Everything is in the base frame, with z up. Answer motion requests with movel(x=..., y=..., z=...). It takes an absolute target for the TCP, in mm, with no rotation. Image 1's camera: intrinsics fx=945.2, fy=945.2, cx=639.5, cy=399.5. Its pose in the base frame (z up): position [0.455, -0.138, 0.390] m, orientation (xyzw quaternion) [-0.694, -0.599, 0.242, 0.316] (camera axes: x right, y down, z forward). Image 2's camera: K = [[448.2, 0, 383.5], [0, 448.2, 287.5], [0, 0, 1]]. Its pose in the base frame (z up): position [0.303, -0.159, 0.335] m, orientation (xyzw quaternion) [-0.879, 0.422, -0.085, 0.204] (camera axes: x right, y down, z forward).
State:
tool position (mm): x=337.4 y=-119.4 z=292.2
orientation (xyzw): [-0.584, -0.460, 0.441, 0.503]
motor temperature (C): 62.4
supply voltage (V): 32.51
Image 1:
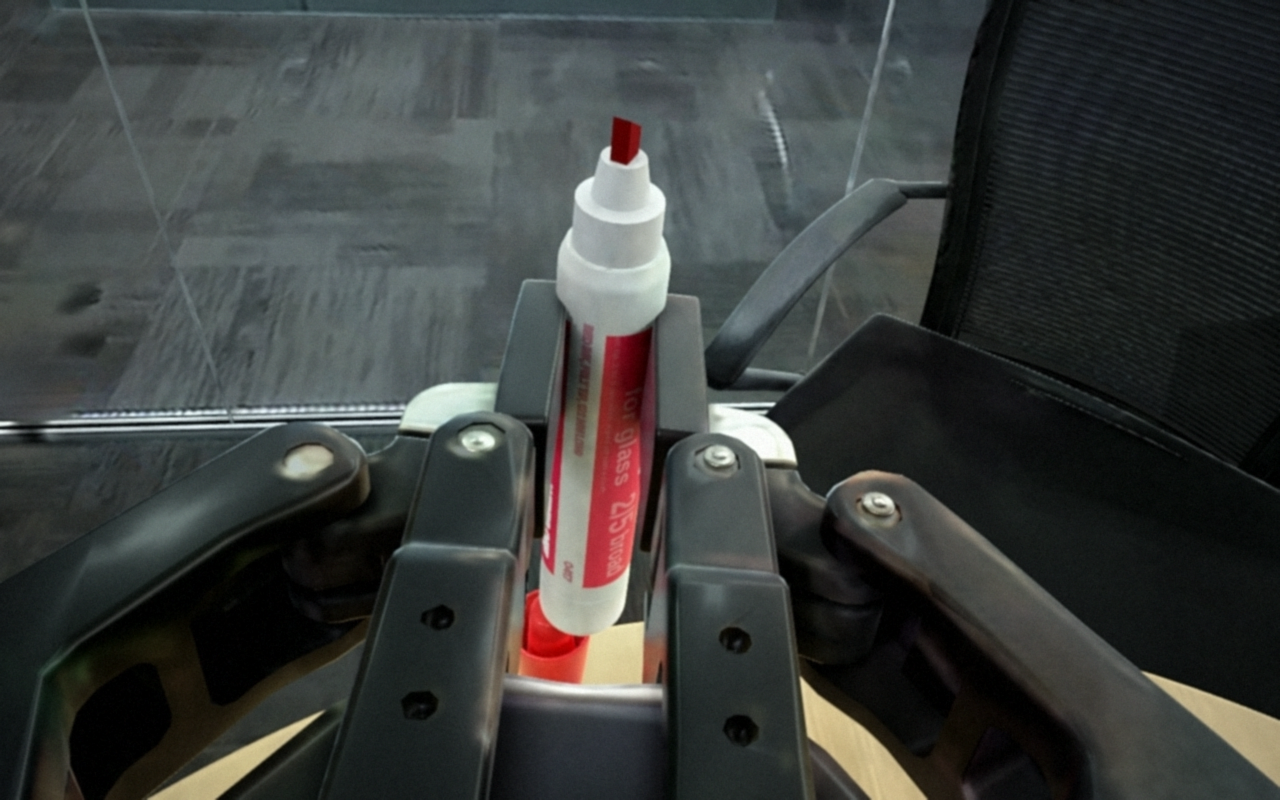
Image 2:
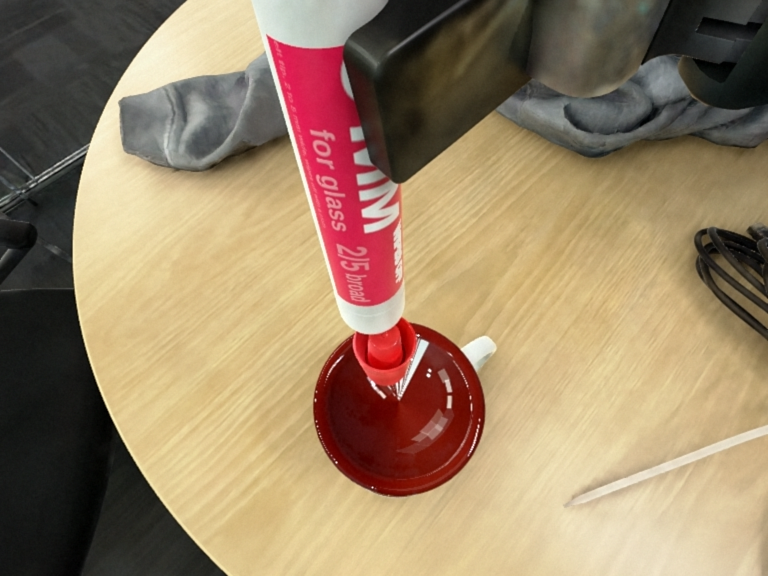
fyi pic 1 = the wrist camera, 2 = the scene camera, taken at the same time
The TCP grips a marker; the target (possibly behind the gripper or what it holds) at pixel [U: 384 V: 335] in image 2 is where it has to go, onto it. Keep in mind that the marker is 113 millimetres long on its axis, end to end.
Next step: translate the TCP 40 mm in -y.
movel(x=337.4, y=-159.4, z=292.2)
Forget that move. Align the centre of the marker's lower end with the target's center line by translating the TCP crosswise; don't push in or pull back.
movel(x=334.4, y=-126.2, z=292.2)
